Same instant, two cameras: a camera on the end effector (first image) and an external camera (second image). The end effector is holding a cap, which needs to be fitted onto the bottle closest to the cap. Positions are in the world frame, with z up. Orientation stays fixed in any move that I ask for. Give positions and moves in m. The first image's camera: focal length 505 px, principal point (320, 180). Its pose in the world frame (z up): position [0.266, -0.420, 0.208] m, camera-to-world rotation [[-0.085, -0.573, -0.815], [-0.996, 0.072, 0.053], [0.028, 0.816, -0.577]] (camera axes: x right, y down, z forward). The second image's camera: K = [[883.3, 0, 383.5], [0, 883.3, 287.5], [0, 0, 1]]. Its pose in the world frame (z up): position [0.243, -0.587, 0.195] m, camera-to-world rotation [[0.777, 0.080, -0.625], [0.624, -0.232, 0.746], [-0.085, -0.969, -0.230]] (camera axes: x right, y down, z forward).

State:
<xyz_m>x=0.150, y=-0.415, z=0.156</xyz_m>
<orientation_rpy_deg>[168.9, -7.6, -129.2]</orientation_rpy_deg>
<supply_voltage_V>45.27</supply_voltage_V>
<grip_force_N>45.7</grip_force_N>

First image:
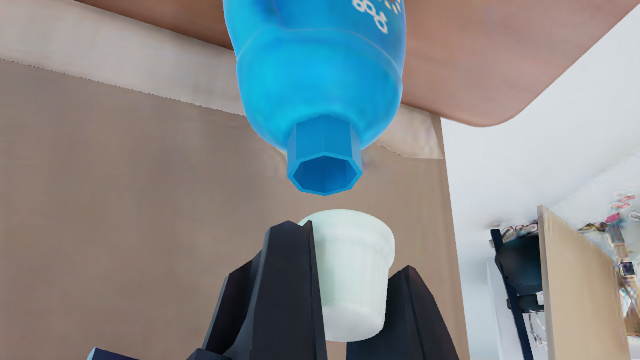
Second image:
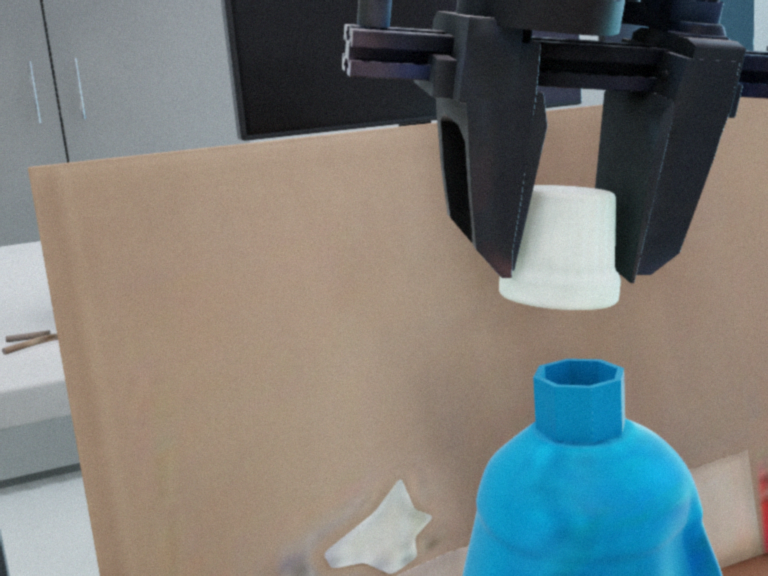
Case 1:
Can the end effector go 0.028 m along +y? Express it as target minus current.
x=0.000, y=0.028, z=0.000
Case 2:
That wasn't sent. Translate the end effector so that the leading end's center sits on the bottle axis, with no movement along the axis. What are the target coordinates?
x=0.152, y=-0.411, z=0.156
